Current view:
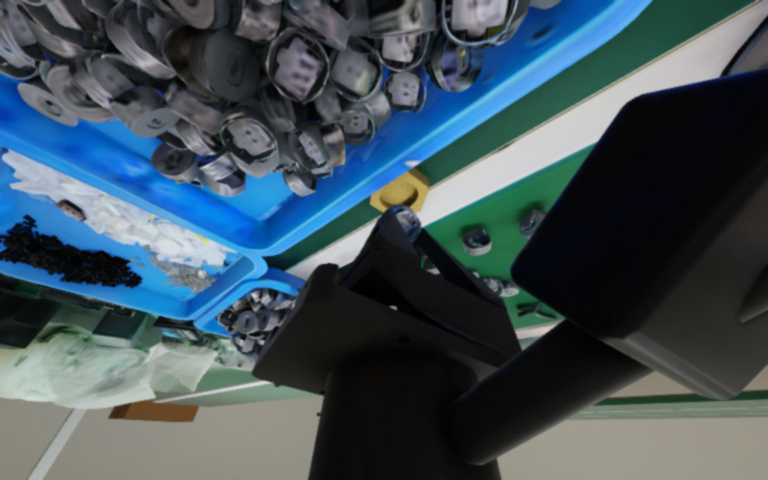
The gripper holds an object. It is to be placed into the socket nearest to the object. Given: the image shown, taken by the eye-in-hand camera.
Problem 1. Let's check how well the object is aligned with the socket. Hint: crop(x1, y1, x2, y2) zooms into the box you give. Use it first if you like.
crop(300, 130, 450, 280)
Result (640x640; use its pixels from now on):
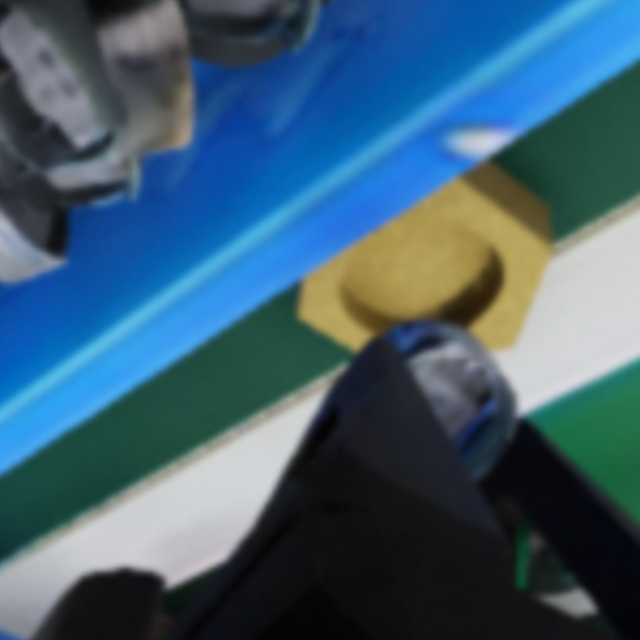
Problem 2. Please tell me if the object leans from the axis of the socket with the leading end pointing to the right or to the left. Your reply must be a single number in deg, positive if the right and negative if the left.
-10.3
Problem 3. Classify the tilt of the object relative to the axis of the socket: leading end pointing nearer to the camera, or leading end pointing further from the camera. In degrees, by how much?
Further, 21.3°
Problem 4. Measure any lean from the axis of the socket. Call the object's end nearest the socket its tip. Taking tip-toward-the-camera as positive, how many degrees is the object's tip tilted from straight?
-21.3 degrees
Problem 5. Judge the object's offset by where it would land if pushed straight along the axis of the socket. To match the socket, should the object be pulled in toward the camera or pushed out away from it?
Pushed out
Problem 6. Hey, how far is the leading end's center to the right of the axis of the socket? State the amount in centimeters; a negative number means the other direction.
-0.07
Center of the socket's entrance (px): (420, 285)
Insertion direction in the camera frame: [0.02, -0.78, 0.62]
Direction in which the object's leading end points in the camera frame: [-0.14, -0.49, 0.86]
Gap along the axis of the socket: 3.83 cm
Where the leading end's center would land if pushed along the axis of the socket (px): (416, 248)
